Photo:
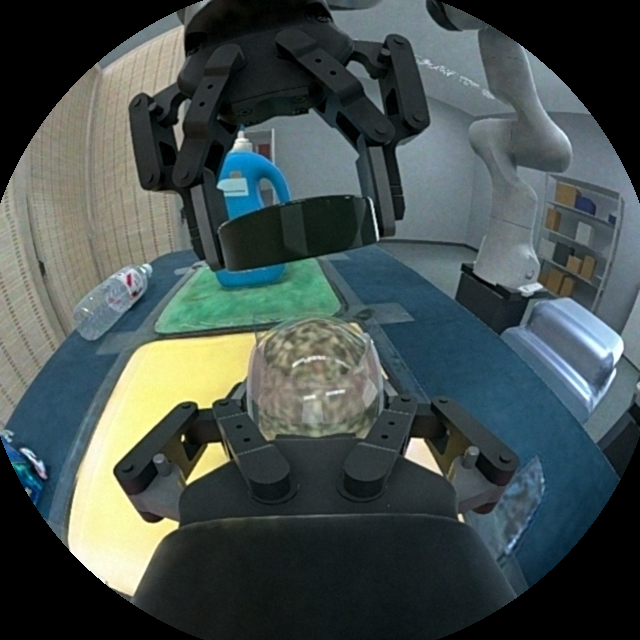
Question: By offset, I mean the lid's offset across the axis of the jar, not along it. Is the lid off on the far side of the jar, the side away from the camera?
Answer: No
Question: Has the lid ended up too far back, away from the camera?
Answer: No
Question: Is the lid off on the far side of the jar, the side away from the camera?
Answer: No
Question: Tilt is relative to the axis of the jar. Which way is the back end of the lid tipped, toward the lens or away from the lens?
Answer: Away from the lens
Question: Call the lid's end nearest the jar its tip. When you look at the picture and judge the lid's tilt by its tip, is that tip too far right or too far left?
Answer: The tip is too far right.
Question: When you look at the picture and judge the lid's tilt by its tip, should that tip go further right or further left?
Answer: The tip should go further left.
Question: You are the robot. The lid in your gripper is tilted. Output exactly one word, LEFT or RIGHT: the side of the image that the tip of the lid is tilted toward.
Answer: RIGHT
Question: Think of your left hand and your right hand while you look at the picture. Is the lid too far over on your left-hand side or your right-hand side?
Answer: It's too far over on the left-hand side.
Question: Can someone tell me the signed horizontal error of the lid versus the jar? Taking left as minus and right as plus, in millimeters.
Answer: -4.4 mm
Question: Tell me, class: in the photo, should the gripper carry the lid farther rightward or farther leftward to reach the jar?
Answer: It should carry it farther rightward.
